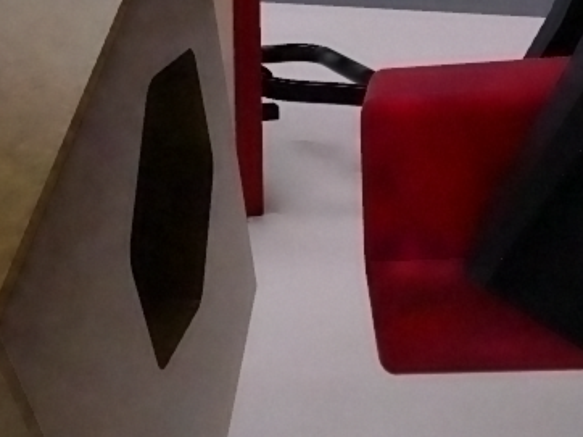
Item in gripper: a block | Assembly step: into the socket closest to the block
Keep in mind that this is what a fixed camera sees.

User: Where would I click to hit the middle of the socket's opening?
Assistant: (178, 204)

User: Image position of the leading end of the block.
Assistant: (374, 218)

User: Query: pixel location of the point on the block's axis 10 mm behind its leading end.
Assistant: (446, 214)

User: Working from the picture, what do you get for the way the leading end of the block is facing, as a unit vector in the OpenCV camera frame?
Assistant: [-0.99, 0.05, 0.13]

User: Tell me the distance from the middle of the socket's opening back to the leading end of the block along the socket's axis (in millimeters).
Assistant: 28 mm

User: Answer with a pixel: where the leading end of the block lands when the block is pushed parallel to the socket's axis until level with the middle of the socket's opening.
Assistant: (177, 210)

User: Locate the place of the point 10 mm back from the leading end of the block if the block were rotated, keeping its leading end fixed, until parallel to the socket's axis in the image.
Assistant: (446, 221)

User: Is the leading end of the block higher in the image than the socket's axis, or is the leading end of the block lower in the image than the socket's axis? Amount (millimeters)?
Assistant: lower, 1 mm

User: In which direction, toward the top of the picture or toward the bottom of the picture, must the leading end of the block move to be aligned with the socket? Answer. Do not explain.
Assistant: up

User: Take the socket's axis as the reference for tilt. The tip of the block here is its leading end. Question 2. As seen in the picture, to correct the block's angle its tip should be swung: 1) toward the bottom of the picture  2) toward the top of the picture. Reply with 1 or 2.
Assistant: 2

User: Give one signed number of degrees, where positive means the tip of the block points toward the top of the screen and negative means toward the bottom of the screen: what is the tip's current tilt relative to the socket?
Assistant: -5.0

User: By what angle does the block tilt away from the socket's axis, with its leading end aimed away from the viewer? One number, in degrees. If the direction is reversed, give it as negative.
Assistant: 1.0
